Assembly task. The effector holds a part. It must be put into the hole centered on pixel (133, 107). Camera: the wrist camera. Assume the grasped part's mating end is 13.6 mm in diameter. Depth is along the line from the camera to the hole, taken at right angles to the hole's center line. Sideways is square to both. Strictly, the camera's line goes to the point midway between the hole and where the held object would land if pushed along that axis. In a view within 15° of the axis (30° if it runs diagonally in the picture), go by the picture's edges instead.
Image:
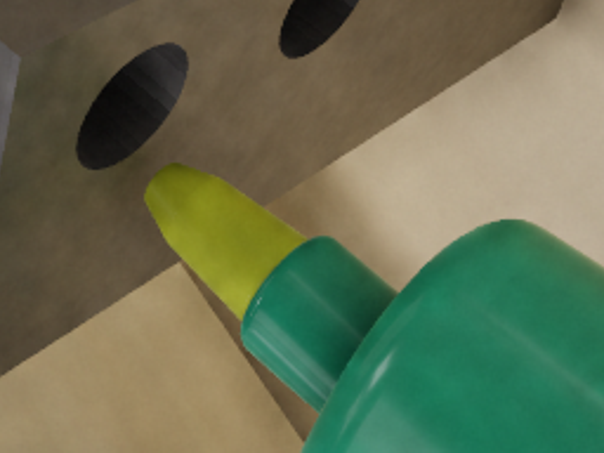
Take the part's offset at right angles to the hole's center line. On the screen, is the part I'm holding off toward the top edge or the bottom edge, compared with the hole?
bottom

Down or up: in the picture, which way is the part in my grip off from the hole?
down

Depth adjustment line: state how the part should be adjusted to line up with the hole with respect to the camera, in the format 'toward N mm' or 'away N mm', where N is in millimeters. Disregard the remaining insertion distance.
toward 11 mm

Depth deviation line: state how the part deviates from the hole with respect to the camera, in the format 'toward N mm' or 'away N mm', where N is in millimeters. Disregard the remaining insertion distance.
away 11 mm

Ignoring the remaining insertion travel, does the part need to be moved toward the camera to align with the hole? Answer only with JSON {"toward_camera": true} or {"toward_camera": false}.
{"toward_camera": true}

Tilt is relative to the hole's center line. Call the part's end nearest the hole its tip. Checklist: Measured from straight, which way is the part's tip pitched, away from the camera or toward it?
The tip is pitched 3° toward the camera.

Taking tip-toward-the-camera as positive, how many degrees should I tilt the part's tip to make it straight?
-3 degrees

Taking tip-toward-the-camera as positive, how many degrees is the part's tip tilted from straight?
3 degrees
